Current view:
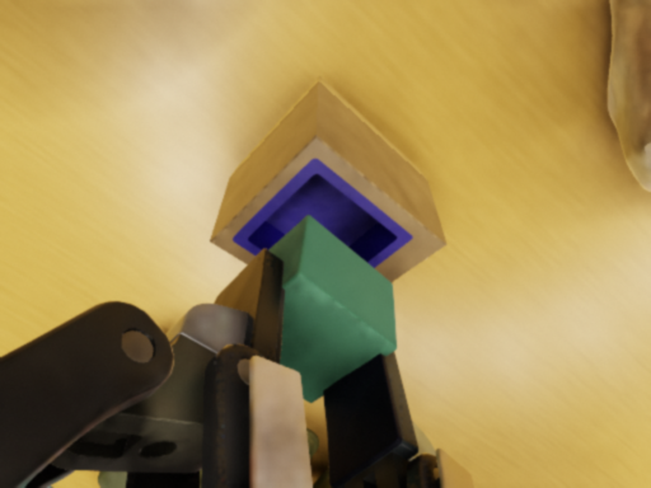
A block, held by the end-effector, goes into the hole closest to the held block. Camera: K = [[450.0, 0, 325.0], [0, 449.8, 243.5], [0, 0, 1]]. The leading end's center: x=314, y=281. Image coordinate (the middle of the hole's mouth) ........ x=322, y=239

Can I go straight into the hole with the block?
No. Tilt the block's back end 5° farther from the camera, pivoting on its leading end. Shift the block 2.3 mm right. Then guide it straight in.
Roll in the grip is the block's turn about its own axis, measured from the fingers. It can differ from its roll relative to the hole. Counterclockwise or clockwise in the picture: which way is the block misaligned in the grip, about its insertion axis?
clockwise
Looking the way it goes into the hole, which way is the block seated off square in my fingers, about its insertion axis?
Clockwise
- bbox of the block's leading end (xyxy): [244, 214, 392, 337]
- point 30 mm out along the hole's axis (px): x=321, y=308
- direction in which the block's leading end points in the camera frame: [0.03, -0.58, 0.81]
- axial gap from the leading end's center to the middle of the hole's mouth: 20.0 mm
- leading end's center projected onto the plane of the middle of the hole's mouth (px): x=315, y=238
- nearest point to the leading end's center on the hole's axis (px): x=321, y=282
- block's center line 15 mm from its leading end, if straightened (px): x=312, y=321
